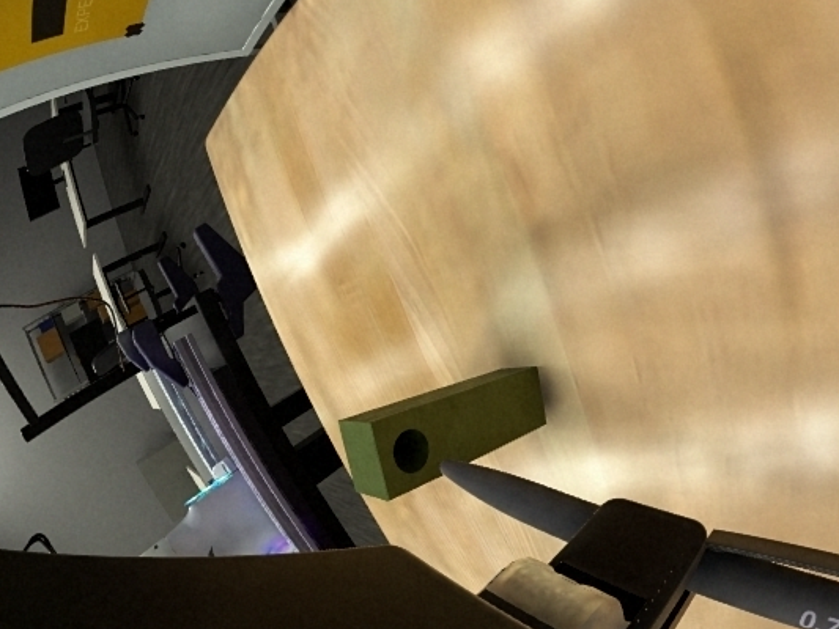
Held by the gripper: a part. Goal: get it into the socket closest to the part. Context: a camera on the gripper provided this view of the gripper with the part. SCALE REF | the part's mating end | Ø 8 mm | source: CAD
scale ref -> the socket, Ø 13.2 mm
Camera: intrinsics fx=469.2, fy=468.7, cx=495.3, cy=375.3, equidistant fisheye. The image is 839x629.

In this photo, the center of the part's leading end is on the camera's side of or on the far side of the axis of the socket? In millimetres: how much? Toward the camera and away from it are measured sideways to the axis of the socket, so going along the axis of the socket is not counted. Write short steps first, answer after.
Leading end at (444, 466), socket at (411, 451)
Gap along the axis ≈ 12.5 mm
Pushed straight in, it lands at (416, 461)
Its miss has a component of 6.5 px away from the camera
Scale that way ≈ 2.68 px/mm
Offset = 6.5 / 2.68 = 2.4 mm
=> Far side, 2.4 mm
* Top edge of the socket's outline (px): (414, 429)
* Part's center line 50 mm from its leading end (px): (600, 528)
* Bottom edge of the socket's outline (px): (408, 473)
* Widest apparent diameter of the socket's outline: 45 px
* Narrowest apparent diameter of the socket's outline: 35 px
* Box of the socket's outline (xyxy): [393, 428, 429, 473]
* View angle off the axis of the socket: 37°
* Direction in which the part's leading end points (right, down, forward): [-0.72, -0.14, 0.68]
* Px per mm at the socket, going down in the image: 3.4
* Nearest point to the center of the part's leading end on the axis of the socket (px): (439, 454)
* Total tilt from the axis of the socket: 11°
